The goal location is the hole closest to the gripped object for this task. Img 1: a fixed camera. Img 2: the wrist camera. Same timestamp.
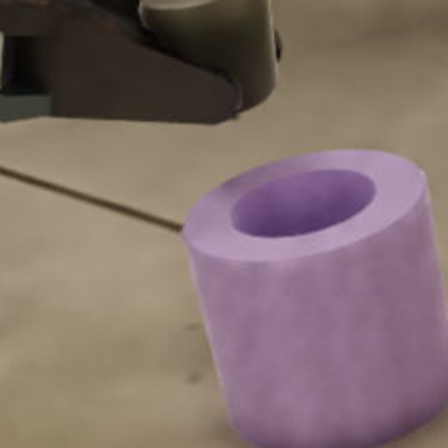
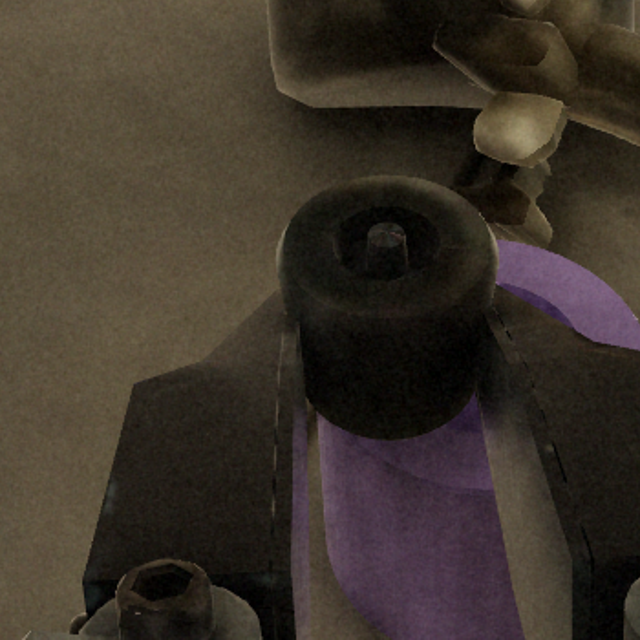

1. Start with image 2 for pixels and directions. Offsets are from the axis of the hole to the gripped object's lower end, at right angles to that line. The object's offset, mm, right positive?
-9.8 mm
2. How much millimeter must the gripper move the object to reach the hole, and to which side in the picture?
9.8 mm to the right
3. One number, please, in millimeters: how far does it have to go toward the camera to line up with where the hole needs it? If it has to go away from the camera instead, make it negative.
-15.7 mm
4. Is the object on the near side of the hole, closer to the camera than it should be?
Yes
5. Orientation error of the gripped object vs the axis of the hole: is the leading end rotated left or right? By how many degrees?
0 degrees
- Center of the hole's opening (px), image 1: (302, 202)
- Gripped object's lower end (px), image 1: (225, 98)
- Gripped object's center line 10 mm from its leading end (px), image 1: (212, 39)
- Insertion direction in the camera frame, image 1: [0.24, 0.83, 0.50]
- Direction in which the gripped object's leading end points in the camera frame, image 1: [0.24, 0.83, 0.50]
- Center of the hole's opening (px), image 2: (481, 352)
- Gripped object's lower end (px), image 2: (388, 378)
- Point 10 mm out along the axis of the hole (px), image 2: (484, 292)
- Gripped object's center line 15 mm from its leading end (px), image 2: (387, 272)
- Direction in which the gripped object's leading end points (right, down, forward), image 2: [0.05, 0.75, 0.66]
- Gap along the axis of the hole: 13.4 mm
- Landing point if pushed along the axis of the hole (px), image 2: (390, 459)
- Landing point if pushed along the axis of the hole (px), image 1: (242, 174)
